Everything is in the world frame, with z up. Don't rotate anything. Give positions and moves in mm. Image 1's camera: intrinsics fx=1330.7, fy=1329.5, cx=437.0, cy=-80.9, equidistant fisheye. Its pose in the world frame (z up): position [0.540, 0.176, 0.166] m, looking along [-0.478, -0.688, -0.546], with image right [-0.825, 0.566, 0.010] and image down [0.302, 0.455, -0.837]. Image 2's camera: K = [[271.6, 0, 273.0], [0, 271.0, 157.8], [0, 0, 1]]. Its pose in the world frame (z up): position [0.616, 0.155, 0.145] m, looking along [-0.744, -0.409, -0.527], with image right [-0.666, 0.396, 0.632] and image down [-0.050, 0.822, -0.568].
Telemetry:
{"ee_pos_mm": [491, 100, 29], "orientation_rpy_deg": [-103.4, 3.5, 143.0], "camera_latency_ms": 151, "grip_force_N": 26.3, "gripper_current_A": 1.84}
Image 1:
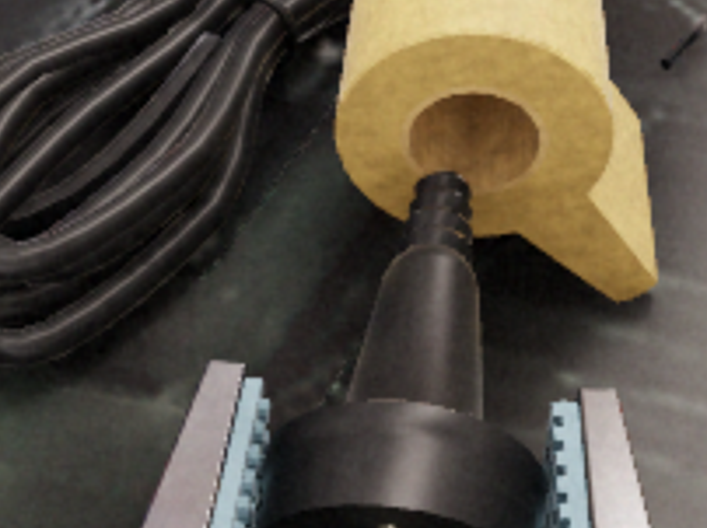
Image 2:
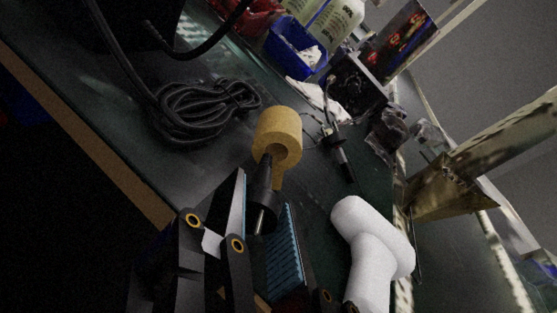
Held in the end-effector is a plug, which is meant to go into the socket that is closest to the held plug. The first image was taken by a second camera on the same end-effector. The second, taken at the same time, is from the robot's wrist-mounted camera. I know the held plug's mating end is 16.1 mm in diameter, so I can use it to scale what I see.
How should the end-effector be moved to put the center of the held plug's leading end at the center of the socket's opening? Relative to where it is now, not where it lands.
[-4, 1, 6]
